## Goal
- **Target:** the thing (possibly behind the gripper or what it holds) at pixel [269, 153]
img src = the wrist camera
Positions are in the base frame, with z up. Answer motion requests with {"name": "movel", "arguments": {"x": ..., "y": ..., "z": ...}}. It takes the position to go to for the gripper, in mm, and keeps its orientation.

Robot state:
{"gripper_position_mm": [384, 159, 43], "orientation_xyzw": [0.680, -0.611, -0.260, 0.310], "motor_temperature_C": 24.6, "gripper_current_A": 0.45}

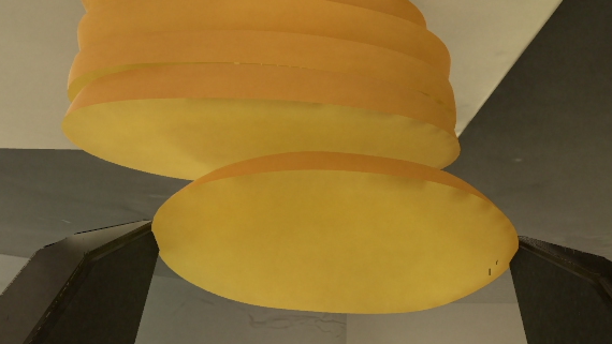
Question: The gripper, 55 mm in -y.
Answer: {"name": "movel", "arguments": {"x": 384, "y": 104, "z": 43}}

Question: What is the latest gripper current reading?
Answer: 0.45 A

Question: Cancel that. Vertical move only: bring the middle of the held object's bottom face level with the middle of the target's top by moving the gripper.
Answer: {"name": "movel", "arguments": {"x": 384, "y": 159, "z": 30}}
